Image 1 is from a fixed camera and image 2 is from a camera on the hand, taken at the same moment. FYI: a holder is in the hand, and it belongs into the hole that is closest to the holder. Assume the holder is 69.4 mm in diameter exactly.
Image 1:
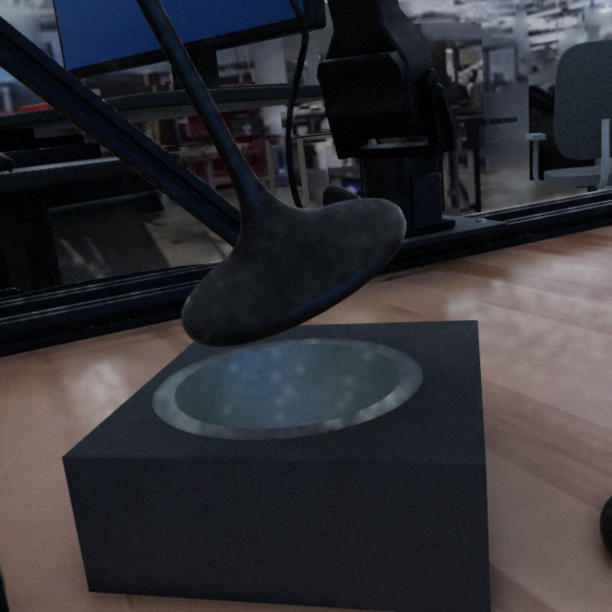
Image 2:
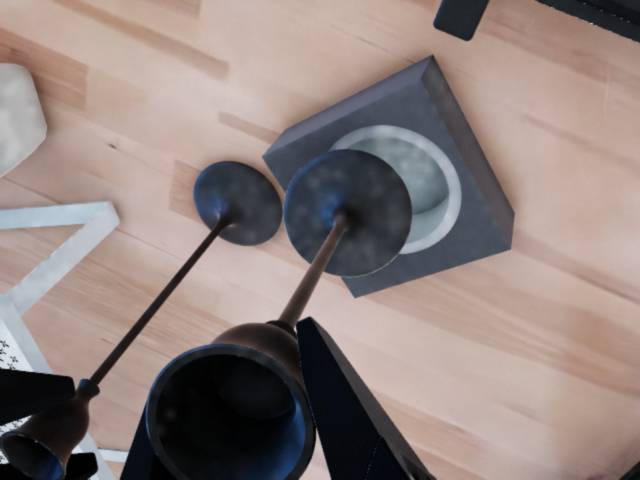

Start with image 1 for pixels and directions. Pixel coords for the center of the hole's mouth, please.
(287, 380)
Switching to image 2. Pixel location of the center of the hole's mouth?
(387, 193)
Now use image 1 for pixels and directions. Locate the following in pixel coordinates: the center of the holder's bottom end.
(294, 274)
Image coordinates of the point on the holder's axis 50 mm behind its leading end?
(208, 113)
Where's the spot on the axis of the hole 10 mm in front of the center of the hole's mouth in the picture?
(284, 350)
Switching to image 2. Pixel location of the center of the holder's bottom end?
(347, 213)
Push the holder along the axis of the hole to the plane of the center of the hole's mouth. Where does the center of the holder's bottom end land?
(364, 181)
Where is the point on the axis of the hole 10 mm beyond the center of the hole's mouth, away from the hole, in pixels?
(383, 201)
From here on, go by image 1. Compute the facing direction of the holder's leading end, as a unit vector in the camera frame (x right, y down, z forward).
[0.44, 0.81, 0.38]
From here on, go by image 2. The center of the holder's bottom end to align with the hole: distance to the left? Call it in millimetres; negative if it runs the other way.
-15.3
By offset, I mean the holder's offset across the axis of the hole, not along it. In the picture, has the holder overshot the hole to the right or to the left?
It has overshot to the left.
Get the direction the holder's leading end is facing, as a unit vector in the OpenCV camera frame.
[0.14, -0.22, 0.97]
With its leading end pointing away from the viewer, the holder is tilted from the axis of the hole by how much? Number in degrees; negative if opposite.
23
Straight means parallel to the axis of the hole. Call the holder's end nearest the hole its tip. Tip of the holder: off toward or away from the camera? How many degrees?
Away, 23°
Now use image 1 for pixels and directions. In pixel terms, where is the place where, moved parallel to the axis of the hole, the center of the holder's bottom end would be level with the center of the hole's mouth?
(307, 394)
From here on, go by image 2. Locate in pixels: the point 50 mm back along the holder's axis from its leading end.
(336, 232)
